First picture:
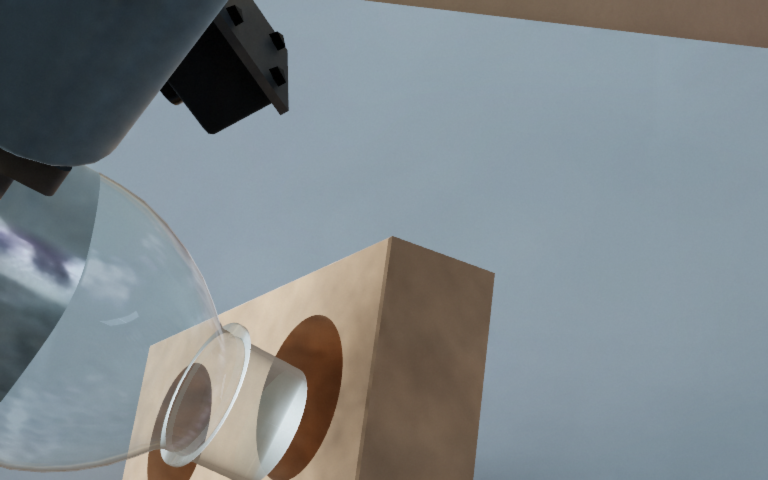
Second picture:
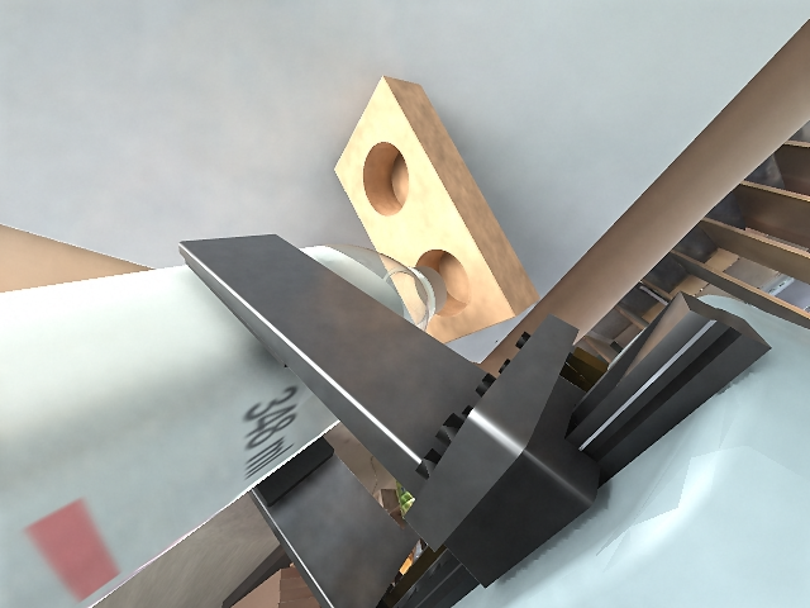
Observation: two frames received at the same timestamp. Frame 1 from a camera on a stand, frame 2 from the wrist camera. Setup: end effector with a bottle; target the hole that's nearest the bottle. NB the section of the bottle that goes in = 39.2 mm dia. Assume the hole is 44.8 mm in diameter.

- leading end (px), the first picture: [270, 425]
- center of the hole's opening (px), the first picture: [297, 396]
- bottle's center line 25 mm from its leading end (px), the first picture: [188, 385]
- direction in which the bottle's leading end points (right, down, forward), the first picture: [0.79, 0.46, 0.40]
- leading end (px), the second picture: [424, 291]
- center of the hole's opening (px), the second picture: [439, 284]
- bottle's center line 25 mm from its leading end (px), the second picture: [401, 300]
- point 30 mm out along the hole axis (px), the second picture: [407, 298]
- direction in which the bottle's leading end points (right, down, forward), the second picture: [0.59, -0.26, 0.77]
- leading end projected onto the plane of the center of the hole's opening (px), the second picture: [430, 288]
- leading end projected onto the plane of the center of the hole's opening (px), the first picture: [290, 431]

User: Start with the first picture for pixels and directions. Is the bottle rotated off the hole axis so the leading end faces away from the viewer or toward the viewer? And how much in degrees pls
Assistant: 2° toward

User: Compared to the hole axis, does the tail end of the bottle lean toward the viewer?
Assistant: no

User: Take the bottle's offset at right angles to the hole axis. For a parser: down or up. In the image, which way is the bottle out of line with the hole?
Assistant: down

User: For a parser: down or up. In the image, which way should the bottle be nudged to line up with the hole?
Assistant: up

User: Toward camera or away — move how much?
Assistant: 1 mm away from the camera.

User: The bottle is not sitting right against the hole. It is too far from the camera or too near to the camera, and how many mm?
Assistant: Too near to the camera, by 1 mm.

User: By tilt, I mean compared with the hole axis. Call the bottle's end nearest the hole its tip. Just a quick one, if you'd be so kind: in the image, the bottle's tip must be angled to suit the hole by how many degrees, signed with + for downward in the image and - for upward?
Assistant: -10°
